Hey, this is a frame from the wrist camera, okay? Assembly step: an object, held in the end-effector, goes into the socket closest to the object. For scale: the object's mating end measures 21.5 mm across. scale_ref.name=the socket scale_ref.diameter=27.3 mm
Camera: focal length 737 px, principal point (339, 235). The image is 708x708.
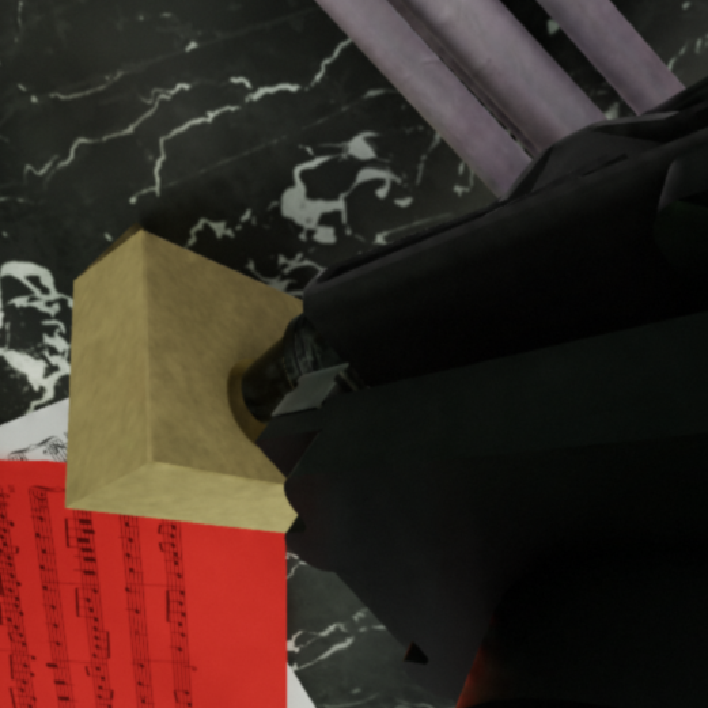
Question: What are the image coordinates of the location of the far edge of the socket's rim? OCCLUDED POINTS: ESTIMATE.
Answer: (288, 389)
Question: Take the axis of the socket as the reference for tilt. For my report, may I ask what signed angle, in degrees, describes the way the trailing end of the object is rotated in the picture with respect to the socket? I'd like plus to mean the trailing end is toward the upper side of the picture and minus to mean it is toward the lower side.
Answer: -2°
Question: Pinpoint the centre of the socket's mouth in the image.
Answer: (263, 403)
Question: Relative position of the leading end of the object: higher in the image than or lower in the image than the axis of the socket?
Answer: higher
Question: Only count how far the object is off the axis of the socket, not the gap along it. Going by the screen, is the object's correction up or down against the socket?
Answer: The correction is down on the screen.
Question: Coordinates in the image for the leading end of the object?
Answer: (262, 395)
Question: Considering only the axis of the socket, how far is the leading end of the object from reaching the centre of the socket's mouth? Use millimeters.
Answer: 1.6 mm
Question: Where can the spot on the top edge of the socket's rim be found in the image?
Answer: (241, 359)
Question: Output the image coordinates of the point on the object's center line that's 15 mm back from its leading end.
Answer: (300, 376)
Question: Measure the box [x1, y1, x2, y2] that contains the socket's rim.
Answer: [226, 358, 296, 451]
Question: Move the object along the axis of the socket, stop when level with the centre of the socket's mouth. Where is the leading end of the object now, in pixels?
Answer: (258, 397)
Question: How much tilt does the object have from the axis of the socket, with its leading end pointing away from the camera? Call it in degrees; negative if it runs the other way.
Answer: 5
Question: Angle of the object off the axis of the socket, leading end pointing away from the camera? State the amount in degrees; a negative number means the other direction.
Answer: 5
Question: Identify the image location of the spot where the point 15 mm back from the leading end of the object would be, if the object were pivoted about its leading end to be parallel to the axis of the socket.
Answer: (302, 373)
